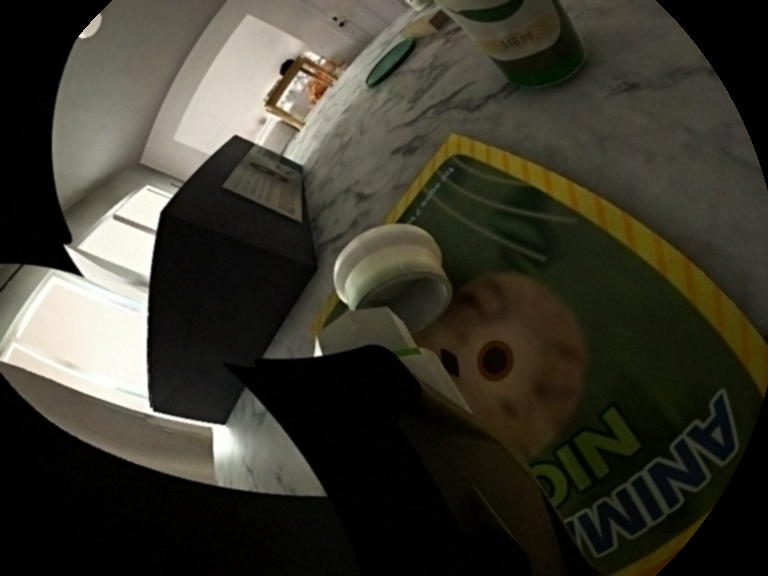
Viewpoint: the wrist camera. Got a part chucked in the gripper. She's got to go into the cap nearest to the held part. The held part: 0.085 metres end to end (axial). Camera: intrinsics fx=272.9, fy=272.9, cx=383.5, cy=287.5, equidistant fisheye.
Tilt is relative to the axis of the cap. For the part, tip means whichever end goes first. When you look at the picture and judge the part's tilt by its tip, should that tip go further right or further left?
The tip should go further right.

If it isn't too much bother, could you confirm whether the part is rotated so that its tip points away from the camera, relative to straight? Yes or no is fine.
Yes

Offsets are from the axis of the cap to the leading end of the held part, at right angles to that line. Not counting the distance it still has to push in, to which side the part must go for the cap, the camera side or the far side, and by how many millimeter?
To the far side, 3.9 mm.

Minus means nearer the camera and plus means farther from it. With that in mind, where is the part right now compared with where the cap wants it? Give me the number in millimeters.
-3.9 mm

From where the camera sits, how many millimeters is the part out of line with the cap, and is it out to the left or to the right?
13.7 mm, to the left

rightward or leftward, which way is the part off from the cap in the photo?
leftward
